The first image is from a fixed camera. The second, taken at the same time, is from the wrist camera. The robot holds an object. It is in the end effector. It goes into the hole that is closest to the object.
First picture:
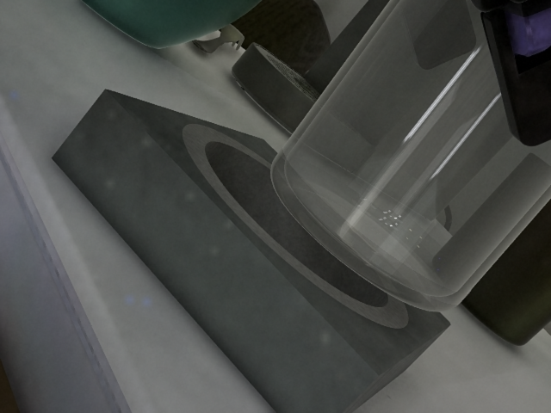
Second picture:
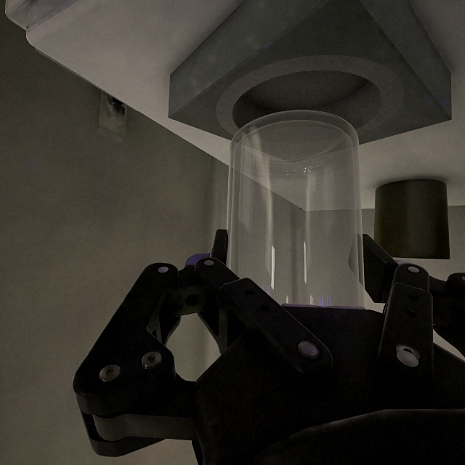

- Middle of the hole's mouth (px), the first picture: (298, 220)
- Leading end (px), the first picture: (355, 242)
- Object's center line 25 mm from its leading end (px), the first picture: (403, 181)
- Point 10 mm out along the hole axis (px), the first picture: (319, 197)
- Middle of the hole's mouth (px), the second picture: (302, 116)
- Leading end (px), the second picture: (290, 140)
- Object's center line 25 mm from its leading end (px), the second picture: (290, 180)
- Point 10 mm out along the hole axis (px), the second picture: (302, 134)
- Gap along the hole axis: 5.9 mm
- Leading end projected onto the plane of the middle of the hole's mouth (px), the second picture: (291, 131)
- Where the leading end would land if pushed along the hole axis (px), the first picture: (343, 255)
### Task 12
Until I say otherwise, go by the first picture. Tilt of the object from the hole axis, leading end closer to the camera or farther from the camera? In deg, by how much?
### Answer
2° farther
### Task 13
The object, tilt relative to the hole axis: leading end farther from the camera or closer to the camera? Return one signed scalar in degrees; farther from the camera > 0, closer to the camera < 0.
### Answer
2
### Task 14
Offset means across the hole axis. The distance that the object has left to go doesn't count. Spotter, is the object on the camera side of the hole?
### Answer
No
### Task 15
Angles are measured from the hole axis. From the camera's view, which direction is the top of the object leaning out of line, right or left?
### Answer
Left
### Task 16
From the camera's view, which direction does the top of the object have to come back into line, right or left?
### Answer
Right
